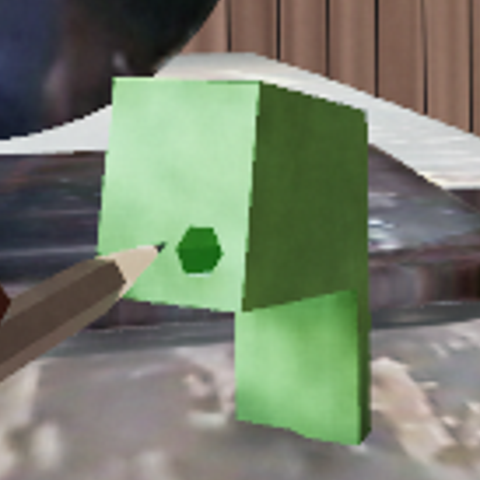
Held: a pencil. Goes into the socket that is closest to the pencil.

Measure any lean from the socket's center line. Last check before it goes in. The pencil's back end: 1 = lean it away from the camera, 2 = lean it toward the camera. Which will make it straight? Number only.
1
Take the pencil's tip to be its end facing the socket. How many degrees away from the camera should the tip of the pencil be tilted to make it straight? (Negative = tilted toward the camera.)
-2°
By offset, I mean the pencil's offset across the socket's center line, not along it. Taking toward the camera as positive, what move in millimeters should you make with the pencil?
2.2 mm
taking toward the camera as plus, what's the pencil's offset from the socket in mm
-2.2 mm
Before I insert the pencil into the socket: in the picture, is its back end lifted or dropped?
Dropped
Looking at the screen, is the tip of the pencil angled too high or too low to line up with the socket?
Too high
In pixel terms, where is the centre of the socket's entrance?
(199, 251)
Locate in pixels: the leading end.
(164, 243)
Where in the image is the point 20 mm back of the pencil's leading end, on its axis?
(88, 290)
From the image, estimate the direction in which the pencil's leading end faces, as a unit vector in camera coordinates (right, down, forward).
[0.31, -0.06, 0.95]
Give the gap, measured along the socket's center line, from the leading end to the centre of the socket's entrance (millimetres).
6.0
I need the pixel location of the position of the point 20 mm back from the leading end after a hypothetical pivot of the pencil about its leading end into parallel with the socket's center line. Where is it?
(81, 248)
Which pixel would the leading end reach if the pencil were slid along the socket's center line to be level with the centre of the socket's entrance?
(185, 242)
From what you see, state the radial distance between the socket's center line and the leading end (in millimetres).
2.7
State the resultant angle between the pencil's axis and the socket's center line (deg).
15
